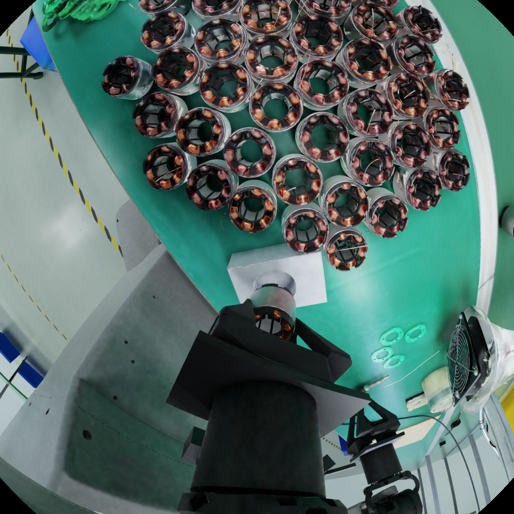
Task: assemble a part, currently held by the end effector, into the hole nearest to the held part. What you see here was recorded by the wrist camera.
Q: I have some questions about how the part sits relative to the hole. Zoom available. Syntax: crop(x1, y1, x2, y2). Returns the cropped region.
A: crop(210, 250, 340, 380)
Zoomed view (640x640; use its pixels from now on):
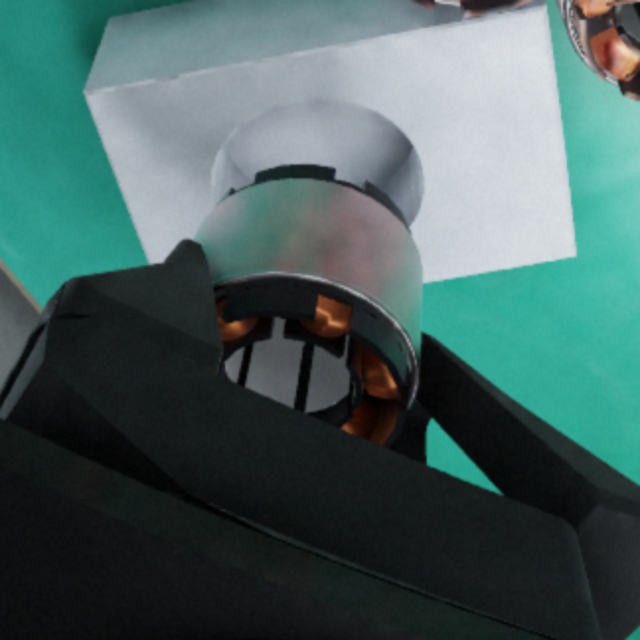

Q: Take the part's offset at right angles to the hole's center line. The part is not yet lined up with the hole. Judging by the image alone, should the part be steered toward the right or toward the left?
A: Toward the right

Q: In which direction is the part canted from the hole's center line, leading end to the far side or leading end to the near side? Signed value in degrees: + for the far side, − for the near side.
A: 2

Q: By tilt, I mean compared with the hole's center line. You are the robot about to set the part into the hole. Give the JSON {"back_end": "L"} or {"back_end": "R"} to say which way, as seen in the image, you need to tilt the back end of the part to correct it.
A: {"back_end": "R"}

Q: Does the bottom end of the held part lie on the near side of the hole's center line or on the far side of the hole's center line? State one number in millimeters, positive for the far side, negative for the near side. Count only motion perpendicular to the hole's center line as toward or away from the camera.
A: -6.4

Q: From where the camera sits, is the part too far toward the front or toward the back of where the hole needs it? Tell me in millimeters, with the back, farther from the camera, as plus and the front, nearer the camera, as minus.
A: -6.4 mm

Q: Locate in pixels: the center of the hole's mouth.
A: x=317, y=187

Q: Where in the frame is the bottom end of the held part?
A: x=309, y=251

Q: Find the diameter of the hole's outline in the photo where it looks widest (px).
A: 213 px

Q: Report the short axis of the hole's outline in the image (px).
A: 170 px

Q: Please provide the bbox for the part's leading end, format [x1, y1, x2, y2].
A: [205, 163, 414, 329]

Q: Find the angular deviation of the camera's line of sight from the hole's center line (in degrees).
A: 37°

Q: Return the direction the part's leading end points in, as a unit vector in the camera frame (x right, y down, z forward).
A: [0.15, -0.46, 0.88]

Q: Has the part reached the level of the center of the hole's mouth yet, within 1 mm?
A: no

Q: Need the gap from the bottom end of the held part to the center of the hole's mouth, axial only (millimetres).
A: 29.0 mm

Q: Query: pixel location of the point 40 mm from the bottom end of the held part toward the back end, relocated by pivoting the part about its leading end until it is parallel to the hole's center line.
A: x=302, y=403

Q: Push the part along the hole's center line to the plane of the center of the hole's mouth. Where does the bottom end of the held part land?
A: x=312, y=164
